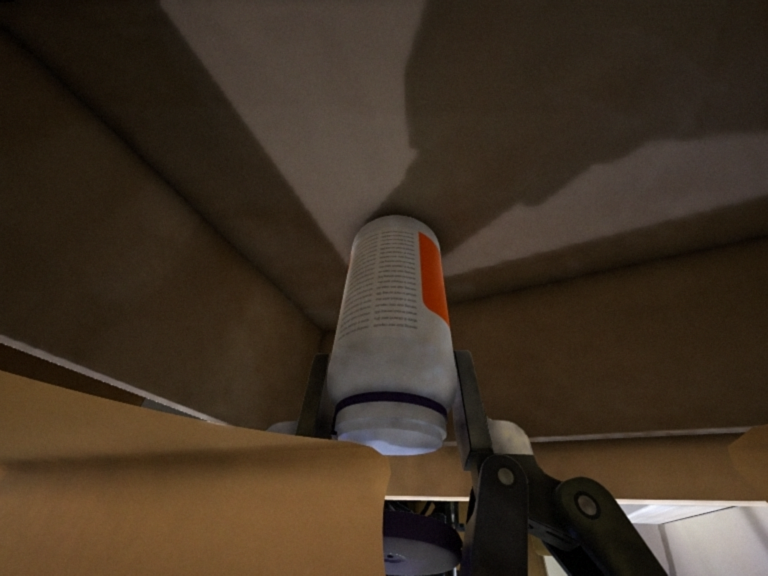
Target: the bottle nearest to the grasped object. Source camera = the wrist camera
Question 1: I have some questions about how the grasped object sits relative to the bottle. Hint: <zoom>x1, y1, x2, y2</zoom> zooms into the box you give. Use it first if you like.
<zoom>270, 366, 480, 576</zoom>
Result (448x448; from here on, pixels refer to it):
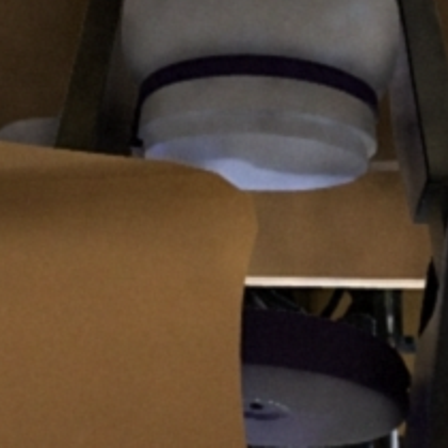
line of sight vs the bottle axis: 77°
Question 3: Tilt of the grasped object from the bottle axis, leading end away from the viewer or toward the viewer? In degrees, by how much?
away, 13°
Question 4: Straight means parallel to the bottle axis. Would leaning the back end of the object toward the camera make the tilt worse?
Yes
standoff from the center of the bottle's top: 22.8 mm
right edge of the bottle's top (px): [369, 173]
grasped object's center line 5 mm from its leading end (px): [253, 412]
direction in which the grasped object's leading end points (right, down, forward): [0.06, -0.56, 0.82]
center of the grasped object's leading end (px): [255, 361]
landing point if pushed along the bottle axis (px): [260, 172]
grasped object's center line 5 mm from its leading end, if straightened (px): [253, 413]
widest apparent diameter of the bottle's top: 224 px
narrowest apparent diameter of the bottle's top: 58 px
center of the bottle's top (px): [255, 166]
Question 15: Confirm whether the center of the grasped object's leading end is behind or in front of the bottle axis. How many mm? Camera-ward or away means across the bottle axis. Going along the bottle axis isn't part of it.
behind, 3.1 mm
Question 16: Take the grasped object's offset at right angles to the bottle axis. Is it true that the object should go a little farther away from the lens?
No
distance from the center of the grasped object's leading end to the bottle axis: 3.2 mm
